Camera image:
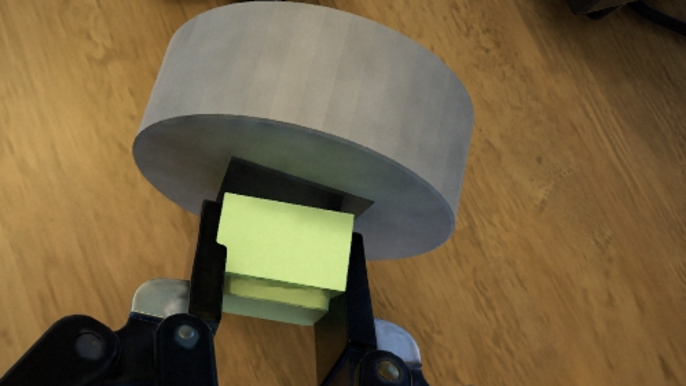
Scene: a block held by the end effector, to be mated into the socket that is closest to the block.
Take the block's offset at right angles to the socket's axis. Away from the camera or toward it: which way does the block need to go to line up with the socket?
away
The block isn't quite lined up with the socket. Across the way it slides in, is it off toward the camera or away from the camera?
toward
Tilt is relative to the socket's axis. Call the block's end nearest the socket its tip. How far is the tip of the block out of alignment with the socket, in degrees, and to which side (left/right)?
6 degrees, left
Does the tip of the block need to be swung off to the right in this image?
Yes.
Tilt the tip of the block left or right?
Right
